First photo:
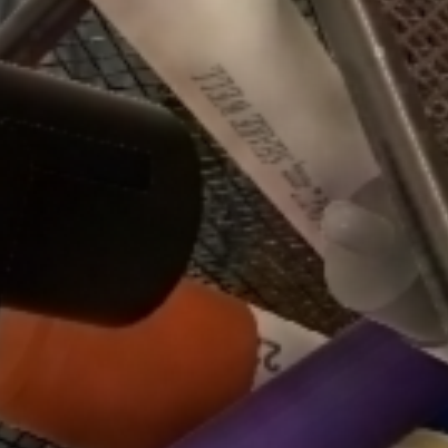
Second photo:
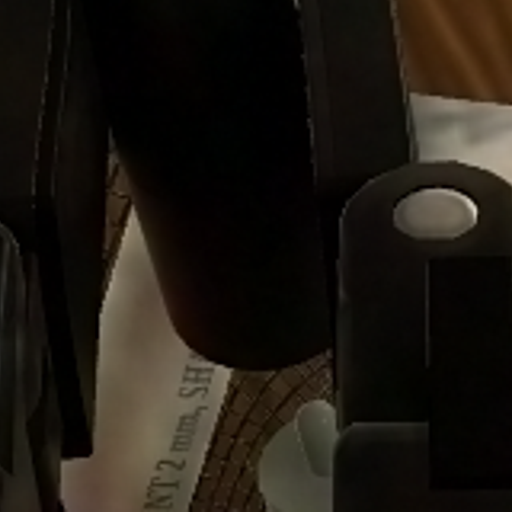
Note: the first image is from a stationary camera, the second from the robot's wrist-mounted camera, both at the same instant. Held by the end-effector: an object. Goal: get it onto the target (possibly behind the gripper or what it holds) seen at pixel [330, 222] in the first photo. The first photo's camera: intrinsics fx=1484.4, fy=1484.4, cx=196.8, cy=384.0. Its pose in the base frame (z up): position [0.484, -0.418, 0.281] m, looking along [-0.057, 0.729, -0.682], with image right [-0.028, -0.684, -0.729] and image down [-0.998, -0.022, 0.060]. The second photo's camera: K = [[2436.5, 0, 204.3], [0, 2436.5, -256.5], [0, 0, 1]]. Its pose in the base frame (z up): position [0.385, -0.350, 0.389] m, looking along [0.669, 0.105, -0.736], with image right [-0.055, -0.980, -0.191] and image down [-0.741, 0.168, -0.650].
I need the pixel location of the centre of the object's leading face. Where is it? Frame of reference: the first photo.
(127, 216)
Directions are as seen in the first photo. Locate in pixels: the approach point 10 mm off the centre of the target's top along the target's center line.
(254, 220)
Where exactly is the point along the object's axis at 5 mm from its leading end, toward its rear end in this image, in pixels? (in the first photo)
(78, 204)
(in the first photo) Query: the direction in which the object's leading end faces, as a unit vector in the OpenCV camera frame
[0.73, 0.10, 0.67]
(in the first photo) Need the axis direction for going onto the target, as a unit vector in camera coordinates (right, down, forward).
[0.73, -0.06, 0.68]
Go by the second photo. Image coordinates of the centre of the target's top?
(314, 414)
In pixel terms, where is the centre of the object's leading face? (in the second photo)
(271, 283)
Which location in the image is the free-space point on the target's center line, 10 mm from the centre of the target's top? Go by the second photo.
(297, 364)
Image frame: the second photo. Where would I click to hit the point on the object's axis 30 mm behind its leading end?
(198, 45)
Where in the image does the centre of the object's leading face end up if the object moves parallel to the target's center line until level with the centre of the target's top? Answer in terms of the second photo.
(316, 412)
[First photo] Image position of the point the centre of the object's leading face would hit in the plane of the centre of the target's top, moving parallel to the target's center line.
(331, 220)
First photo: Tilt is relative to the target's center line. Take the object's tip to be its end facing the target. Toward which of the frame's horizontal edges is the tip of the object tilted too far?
Toward the bottom edge
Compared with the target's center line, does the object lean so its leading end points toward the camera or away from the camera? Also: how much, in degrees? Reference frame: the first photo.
Toward, 1 degree
